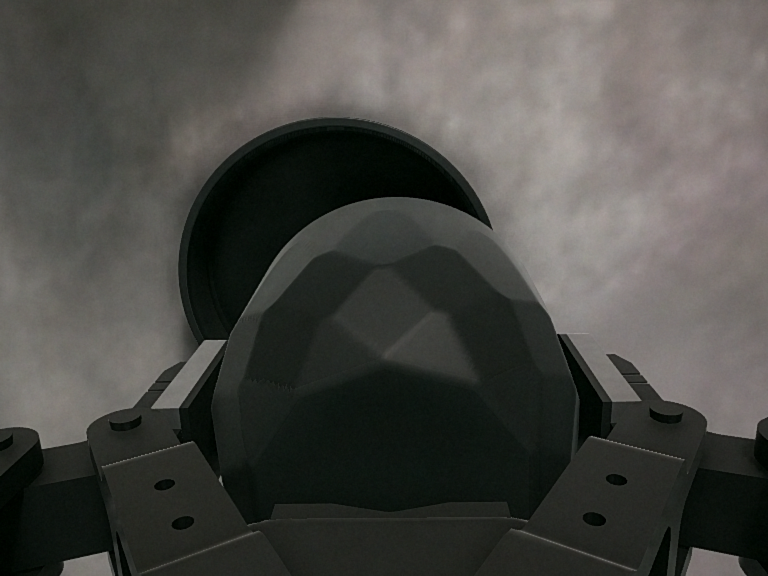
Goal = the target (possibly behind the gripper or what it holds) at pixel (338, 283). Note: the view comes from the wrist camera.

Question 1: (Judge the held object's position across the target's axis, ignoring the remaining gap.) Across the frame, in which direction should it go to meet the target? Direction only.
left
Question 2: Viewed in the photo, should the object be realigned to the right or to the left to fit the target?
Left
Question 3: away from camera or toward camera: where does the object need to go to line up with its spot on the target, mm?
toward camera, 13 mm
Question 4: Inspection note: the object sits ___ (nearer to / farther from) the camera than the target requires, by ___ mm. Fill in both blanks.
Farther from, 13 mm
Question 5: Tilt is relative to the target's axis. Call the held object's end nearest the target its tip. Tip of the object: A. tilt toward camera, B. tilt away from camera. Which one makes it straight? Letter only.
B
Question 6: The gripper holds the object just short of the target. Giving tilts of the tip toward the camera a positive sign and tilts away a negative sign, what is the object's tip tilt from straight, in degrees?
+2°
